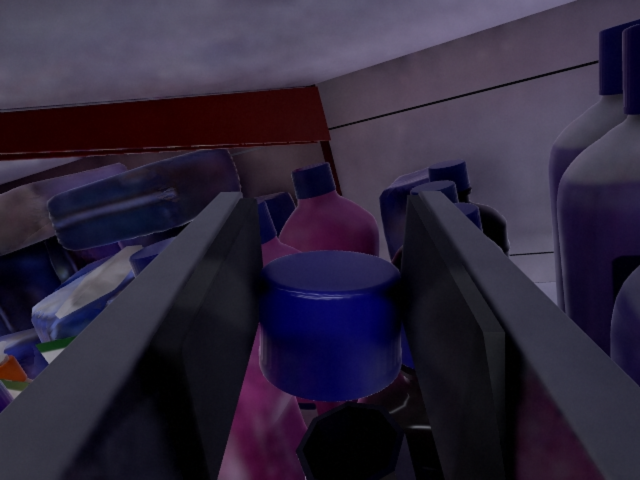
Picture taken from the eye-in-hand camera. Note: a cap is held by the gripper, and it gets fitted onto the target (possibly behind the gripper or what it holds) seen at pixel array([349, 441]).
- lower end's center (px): (329, 356)
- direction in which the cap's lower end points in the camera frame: [0.01, 0.97, 0.24]
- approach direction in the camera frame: [0.25, 0.92, 0.30]
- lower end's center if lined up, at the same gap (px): (328, 369)

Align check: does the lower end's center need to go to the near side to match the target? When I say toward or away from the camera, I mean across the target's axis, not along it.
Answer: yes

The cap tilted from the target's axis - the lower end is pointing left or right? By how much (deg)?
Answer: left, 15°

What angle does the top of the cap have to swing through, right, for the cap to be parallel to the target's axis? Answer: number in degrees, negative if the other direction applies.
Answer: -15

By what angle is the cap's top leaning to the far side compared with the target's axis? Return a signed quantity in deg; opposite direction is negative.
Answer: 2
